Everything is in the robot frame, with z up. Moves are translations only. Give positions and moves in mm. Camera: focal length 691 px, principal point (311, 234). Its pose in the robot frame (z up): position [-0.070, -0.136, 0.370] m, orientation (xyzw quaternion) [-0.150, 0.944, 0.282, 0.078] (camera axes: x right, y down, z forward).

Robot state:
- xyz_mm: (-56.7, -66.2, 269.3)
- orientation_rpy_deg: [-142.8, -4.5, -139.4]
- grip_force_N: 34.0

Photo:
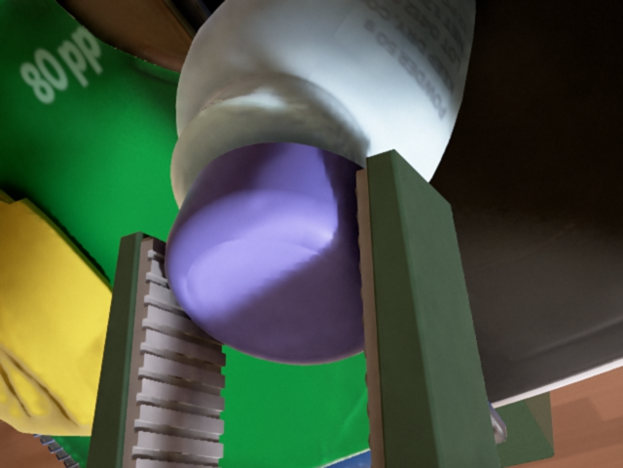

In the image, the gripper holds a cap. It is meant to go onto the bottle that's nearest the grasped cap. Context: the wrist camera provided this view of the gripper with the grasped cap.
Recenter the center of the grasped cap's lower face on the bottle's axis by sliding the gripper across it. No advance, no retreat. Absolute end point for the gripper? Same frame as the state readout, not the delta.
(-47.2, -67.6, 269.3)

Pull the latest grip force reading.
34.0 N
